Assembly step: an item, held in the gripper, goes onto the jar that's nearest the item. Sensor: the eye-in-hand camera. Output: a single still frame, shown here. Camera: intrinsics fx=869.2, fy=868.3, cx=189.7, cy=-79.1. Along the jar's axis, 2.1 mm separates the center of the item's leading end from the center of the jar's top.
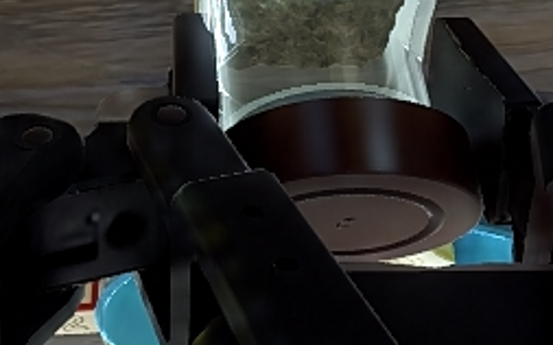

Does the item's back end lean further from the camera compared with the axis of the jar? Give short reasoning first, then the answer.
If it were straight, the item would be seen about 63° from end-on
It's seen about 67° from end-on
Its back end leans 67 - 63 = 4° further from the camera, so its leading end points nearer to the camera
Answer: yes
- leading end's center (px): (337, 153)
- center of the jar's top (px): (323, 142)
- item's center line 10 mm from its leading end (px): (343, 210)
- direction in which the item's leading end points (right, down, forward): [0.00, -0.78, 0.62]
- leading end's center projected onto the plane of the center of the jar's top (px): (335, 143)
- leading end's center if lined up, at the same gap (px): (325, 153)
